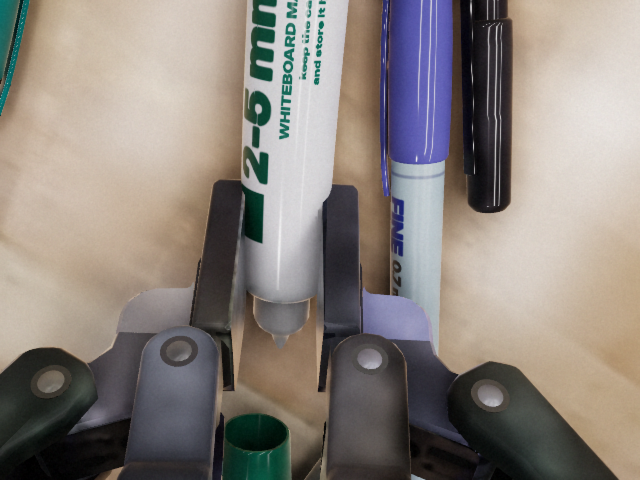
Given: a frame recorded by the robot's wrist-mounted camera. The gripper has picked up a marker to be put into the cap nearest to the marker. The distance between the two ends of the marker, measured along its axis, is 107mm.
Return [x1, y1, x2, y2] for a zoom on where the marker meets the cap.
[70, 120, 410, 460]
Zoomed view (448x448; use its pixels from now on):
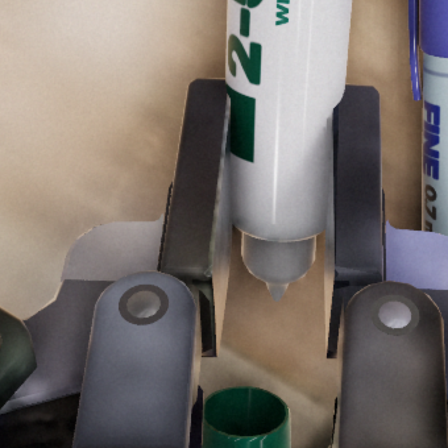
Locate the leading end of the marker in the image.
(276,299)
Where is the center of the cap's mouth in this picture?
(244,411)
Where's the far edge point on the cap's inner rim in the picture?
(246,388)
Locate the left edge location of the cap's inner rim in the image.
(202,409)
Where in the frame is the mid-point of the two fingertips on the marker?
(284,128)
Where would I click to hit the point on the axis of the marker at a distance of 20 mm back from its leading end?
(282,192)
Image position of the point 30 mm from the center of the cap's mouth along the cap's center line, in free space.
(254,251)
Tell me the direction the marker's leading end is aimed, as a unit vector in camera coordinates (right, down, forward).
[-0.07, 0.90, 0.42]
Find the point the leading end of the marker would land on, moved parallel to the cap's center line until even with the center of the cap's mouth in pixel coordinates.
(269,402)
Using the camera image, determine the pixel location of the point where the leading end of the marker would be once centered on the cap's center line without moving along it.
(251,306)
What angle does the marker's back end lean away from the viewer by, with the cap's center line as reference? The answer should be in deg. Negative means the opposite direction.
-5.0
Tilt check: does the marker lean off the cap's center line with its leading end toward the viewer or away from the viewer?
Away
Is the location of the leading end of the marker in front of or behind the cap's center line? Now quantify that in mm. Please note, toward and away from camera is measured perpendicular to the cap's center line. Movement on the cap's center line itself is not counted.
Behind, 2.9 mm
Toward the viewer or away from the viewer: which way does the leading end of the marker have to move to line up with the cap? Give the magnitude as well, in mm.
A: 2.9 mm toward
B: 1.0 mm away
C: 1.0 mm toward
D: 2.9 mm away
A
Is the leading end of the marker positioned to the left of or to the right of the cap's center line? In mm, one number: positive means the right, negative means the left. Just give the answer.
4.0
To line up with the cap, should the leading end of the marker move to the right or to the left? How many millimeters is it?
Left, 4.0 mm
